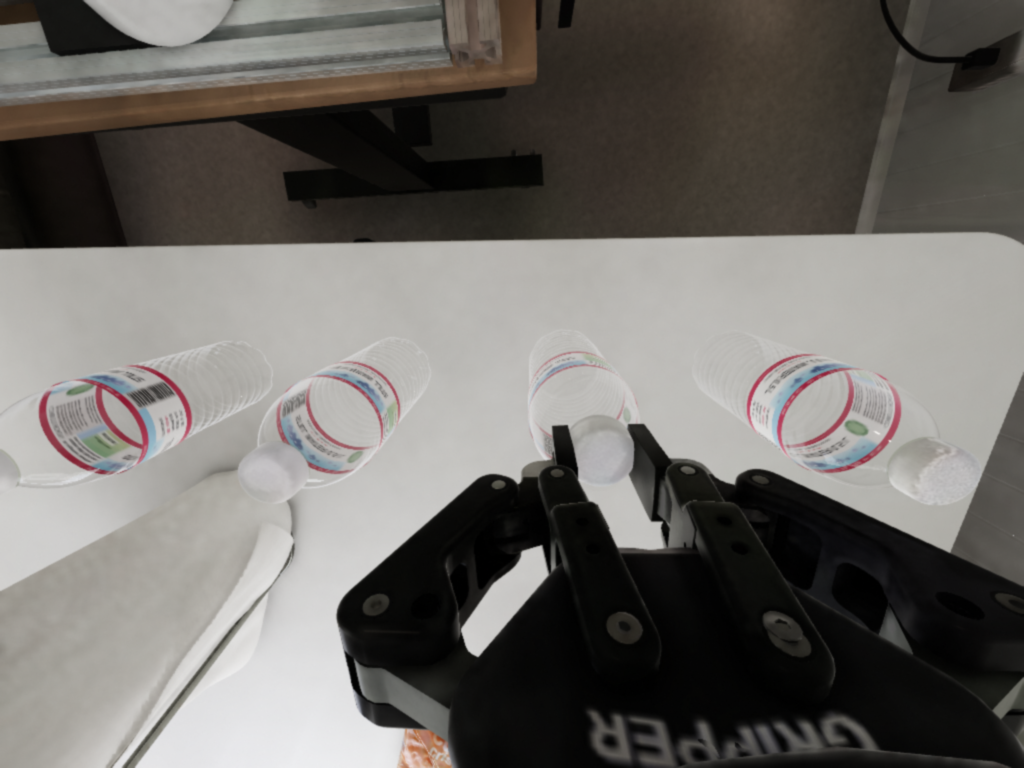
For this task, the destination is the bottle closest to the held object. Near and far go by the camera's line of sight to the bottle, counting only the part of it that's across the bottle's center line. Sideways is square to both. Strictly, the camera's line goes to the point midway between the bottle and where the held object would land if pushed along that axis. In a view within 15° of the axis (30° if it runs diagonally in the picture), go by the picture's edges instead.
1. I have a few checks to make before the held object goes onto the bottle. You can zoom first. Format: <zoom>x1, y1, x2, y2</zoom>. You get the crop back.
<zoom>520, 340, 710, 530</zoom>
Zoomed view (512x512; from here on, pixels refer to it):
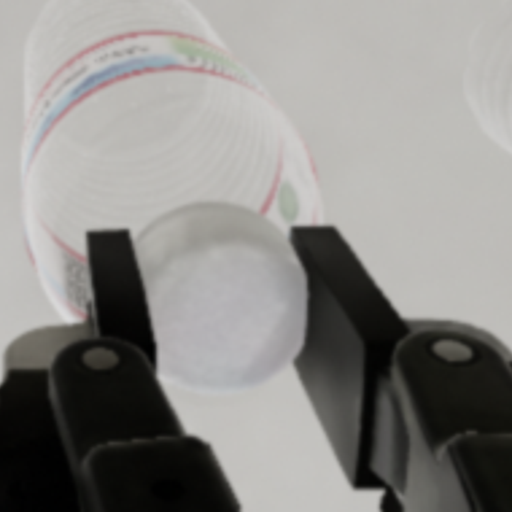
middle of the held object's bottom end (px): (208, 282)
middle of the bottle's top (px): (216, 349)
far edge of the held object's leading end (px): (235, 357)
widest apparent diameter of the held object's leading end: 181 px
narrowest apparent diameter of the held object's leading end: 161 px
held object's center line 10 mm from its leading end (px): (219, 312)
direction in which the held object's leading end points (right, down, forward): [0.06, -0.28, 0.96]
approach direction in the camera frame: [0.04, -0.31, 0.95]
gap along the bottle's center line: 1.7 mm
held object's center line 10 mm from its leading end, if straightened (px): (220, 313)
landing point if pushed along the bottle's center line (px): (206, 278)
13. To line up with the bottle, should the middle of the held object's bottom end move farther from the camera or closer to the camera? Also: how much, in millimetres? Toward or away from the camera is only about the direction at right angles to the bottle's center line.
farther, 13.0 mm
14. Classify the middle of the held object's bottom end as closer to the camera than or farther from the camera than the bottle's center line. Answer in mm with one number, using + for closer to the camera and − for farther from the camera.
+13.0
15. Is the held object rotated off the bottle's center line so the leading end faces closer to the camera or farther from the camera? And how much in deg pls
farther, 2 deg
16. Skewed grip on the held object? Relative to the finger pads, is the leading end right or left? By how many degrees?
right, 1 deg
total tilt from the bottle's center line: 2 deg
